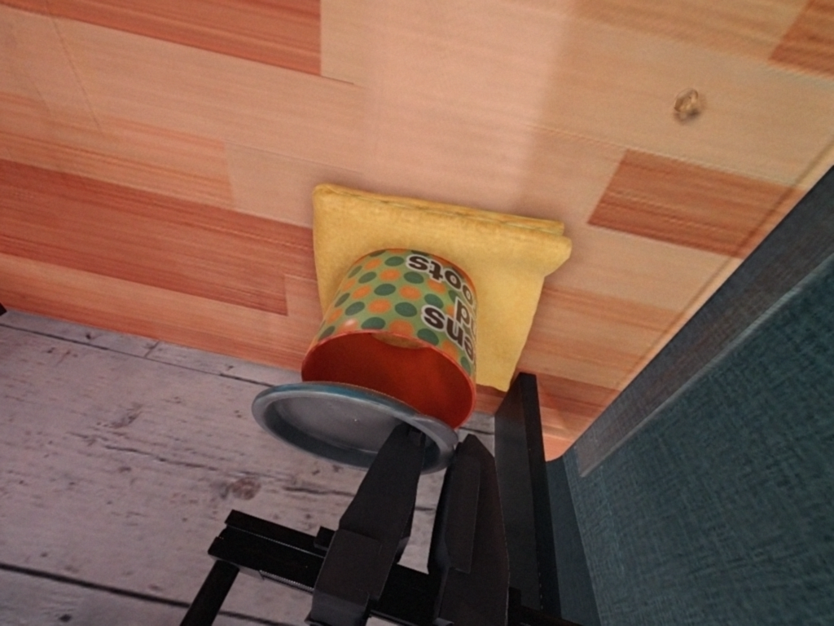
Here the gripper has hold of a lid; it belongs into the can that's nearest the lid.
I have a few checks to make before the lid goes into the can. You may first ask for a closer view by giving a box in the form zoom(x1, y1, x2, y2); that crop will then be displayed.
zoom(220, 250, 590, 620)
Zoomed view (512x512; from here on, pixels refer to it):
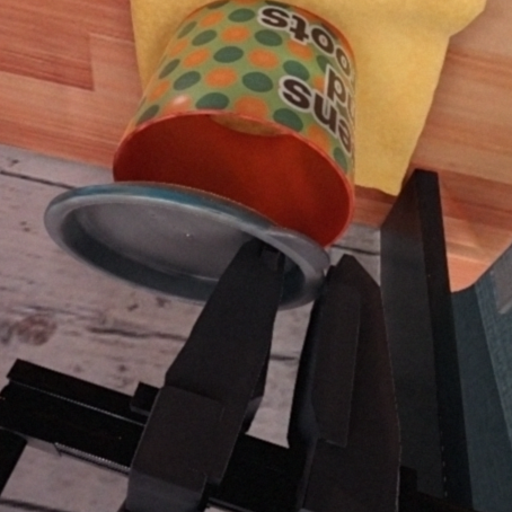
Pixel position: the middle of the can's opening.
(231, 198)
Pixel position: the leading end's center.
(191, 236)
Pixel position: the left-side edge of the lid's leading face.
(78, 207)
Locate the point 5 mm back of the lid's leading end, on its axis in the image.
(185, 256)
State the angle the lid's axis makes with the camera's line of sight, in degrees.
69
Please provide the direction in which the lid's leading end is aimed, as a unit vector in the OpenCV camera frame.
[0.18, -0.76, 0.63]
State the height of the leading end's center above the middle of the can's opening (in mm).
13
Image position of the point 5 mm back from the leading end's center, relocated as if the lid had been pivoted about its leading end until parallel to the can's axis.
(185, 255)
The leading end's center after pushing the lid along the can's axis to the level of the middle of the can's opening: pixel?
(203, 193)
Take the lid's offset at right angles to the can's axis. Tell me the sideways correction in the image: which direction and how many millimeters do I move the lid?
Right, 7 mm
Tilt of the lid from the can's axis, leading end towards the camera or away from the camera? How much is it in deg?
9 deg towards
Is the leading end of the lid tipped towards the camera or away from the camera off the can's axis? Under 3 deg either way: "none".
towards
